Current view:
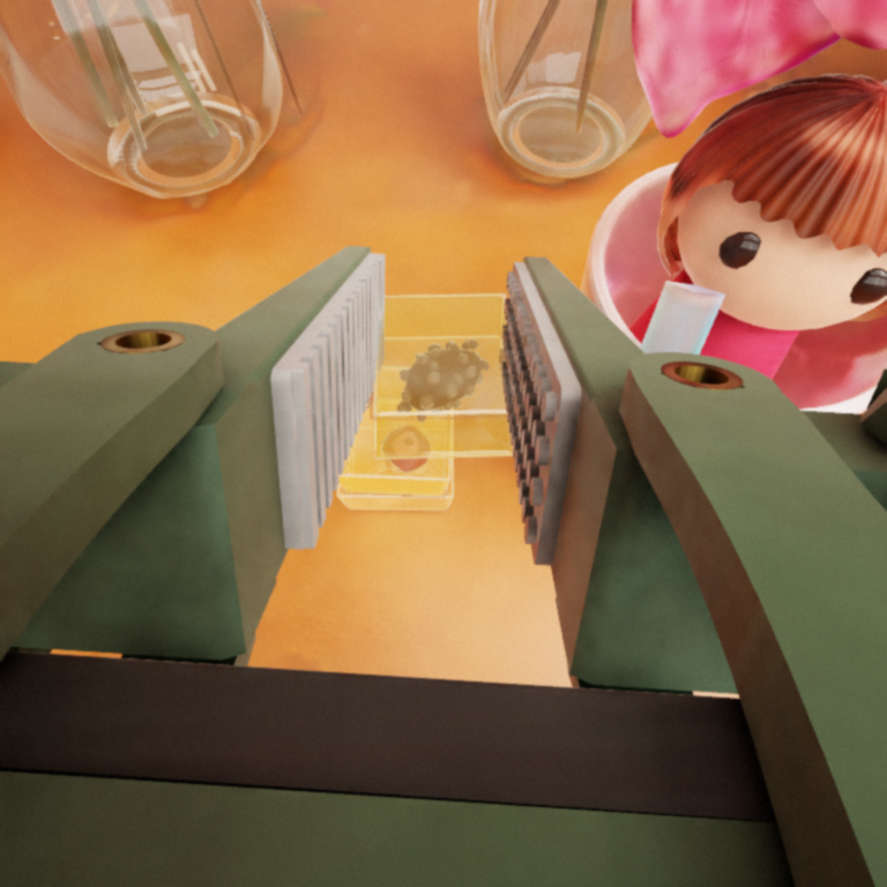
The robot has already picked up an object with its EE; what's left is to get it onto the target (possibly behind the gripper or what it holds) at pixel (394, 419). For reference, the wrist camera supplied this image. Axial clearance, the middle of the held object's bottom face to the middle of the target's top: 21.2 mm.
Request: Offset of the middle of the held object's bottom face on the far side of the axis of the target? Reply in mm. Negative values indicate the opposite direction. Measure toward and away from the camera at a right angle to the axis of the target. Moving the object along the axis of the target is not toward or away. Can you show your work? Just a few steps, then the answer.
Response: Lower end at (441,394), target at (394,419)
Gap along the axis ≈ 21.2 mm
Pushed straight on, it lands at (440,435)
Its miss has a component of 18.1 px closer to the camera
Scale that way ≈ 3.57 px/mm
Offset = 18.1 / 3.57 = 5.1 mm
=> -5.1
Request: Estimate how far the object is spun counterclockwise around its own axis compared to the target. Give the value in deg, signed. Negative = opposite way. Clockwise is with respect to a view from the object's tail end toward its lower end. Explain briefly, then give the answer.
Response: Across its lower end, its midline runs from (374,396) to (508,393)
Matched to the target, that would run from (374,391) to (509,397)
So it's rolled about 4° counterclockwise
=> 4
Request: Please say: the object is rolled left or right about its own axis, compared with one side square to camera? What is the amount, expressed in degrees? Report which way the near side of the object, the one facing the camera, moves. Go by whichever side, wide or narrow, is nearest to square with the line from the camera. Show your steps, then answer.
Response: Across its lower end, its midline runs from (374,396) to (508,393)
Square to the camera, that would run from (374,392) to (509,396)
So it's rolled about 4° right
=> right, 4°
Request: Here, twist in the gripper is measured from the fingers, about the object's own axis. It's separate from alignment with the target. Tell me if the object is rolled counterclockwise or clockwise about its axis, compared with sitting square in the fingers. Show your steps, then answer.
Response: Across its lower end, its midline runs from (374,396) to (508,393)
Square in the fingers, that would run from (374,390) to (509,398)
So it's rolled about 6° counterclockwise
=> counterclockwise
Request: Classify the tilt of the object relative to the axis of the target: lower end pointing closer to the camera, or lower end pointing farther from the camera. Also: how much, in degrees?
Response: closer, 4°
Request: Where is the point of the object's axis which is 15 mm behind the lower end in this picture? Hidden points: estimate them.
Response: (443,352)
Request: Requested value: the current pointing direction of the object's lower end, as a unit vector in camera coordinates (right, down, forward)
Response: [-0.02, 0.48, 0.88]
